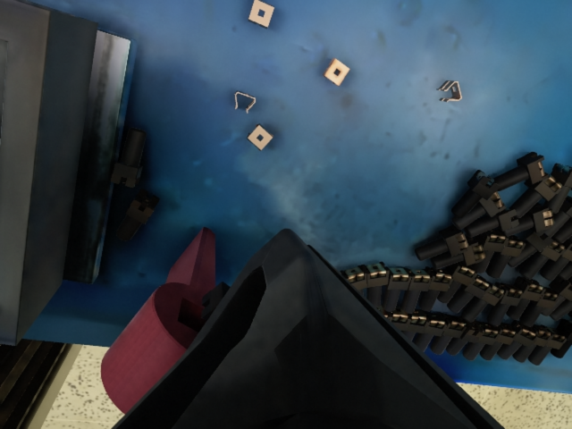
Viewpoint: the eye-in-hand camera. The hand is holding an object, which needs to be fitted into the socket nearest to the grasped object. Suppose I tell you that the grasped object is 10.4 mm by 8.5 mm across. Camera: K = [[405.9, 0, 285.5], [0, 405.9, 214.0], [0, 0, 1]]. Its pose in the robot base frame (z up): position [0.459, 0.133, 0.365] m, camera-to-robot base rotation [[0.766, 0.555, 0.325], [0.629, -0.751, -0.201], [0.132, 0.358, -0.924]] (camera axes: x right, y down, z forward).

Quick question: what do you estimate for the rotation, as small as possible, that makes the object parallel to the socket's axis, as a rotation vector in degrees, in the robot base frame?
[-4, 0, 8]
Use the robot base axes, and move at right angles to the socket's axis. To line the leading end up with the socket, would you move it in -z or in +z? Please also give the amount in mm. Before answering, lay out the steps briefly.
Move right ≈ -2.8 mm, along [0.94, 0.00, 0.35]
Move away from the camera ≈ 2.9 mm, along [0.35, 0.00, -0.94]
z: -2.8 × 0.35 + 2.9 × -0.94 = -3.7 mm
=> 3.7 mm -z
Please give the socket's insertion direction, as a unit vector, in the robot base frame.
[0.00, -1.00, 0.00]
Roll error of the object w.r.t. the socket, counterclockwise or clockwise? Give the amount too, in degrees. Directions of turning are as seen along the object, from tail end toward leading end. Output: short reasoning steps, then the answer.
Across its leading end, its midline runs from (201, 307) to (229, 326)
Matched to the socket, that would run from (201, 306) to (229, 328)
So it's rolled about 6° counterclockwise
=> 6 degrees counterclockwise
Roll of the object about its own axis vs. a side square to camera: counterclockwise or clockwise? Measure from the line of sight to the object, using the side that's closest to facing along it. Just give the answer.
counterclockwise
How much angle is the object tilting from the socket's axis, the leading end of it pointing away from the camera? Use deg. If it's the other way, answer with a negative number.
1
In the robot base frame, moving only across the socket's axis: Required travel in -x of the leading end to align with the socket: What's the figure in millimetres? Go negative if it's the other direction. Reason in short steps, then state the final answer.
Move right ≈ -2.8 mm, along [0.94, 0.00, 0.35]
Move away from the camera ≈ 2.9 mm, along [0.35, 0.00, -0.94]
x: -2.8 × 0.94 + 2.9 × 0.35 = -1.6 mm
=> 1.6
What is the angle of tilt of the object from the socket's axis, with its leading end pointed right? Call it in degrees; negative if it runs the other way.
-9
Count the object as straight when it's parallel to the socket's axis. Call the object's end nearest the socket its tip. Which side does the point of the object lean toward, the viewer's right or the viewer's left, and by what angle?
The viewer's left, 9°
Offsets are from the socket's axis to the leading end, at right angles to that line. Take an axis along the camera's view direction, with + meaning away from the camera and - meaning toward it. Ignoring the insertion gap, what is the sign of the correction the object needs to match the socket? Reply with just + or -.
+
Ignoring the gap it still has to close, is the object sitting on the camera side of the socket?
Yes
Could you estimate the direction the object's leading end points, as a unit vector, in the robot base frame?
[-0.14, -0.99, -0.07]
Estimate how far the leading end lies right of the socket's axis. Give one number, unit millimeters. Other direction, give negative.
2.8
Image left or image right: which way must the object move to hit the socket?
Image left
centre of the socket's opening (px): (200, 319)
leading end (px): (215, 317)
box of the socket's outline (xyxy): [177, 296, 220, 344]
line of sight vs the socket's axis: 60 degrees
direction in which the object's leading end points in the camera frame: [-0.74, 0.64, 0.22]
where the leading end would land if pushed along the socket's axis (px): (204, 330)
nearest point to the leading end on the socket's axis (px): (211, 306)
